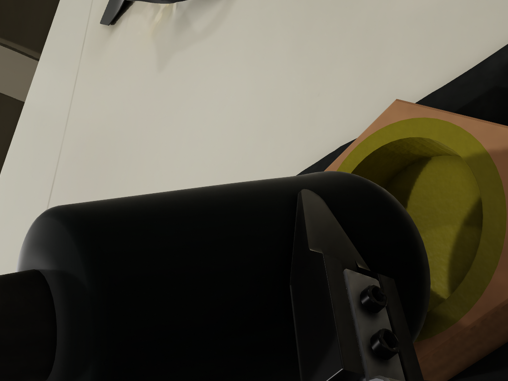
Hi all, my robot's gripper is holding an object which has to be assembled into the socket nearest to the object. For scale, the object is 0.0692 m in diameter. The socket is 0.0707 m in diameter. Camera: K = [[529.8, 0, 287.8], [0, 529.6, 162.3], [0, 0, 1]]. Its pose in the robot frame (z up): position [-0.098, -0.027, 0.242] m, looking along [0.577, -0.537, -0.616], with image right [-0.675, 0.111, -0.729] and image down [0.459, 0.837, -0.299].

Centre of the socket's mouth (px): (396, 224)
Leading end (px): (350, 270)
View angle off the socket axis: 39°
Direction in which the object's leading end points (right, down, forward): [0.72, 0.03, 0.70]
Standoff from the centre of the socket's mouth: 20.9 mm
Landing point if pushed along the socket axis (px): (387, 279)
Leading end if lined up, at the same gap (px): (361, 211)

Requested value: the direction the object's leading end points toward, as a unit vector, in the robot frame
[-0.07, -0.27, -0.96]

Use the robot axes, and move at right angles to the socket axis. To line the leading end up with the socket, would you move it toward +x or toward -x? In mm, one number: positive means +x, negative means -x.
-9.6

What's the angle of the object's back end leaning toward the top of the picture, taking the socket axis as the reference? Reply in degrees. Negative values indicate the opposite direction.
-15

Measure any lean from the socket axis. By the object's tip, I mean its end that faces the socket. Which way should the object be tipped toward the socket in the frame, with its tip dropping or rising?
dropping

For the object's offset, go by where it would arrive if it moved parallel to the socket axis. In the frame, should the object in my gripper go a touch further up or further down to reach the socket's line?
up

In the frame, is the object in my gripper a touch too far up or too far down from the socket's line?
down

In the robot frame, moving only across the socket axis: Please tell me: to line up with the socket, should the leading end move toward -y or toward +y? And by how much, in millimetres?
19.0 mm -y

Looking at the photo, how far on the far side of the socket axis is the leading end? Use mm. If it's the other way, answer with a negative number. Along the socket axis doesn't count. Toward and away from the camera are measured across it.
-3.2

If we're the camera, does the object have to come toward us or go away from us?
away from us

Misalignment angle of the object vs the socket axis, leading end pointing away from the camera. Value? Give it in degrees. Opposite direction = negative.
6

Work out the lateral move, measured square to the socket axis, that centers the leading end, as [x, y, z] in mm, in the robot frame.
[-9.6, -19.0, 0.0]
